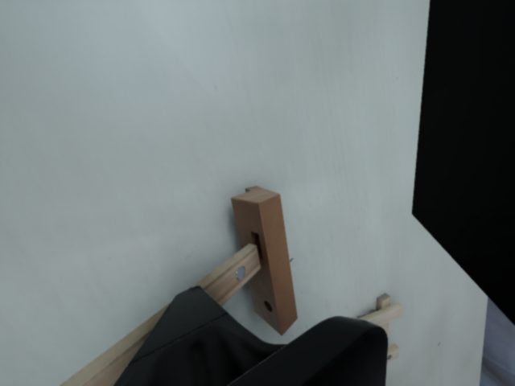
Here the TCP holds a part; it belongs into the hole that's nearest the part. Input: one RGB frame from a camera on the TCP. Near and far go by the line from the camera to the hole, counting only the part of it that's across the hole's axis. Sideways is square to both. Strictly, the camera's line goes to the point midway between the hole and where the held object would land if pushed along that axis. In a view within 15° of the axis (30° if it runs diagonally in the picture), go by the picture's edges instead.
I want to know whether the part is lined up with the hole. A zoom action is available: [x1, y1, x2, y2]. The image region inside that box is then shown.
[180, 210, 280, 310]
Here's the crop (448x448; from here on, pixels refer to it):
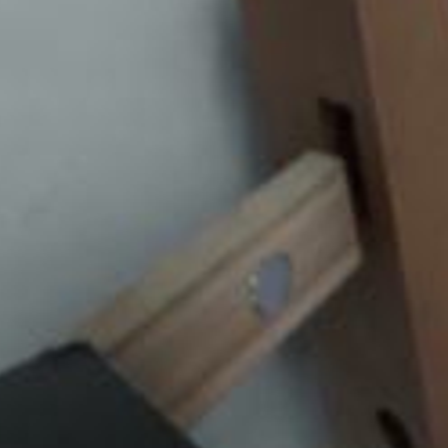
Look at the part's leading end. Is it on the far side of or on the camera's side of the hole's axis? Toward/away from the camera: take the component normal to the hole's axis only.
far side
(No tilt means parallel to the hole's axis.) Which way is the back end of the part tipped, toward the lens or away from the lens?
Toward the lens
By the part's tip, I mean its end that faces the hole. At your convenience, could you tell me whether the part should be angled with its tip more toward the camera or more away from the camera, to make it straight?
Toward
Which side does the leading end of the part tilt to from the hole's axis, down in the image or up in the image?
up
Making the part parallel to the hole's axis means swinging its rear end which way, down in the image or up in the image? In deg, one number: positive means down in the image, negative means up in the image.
-6
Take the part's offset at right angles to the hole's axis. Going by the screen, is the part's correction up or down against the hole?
The correction is up on the screen.
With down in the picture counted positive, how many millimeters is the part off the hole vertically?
5 mm
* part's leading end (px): x=336, y=206
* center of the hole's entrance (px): x=343, y=159
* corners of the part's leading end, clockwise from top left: x=309, y=149, x=344, y=158, x=364, y=262, x=329, y=250
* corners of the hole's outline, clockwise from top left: x=315, y=94, x=351, y=108, x=372, y=225, x=336, y=206
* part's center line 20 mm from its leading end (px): x=244, y=286
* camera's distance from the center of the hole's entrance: 12.8 cm
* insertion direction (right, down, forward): [0.74, -0.28, 0.61]
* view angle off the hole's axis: 60°
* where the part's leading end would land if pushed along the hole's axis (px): x=344, y=201
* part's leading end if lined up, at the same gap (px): x=336, y=164
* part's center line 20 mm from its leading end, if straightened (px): x=226, y=277
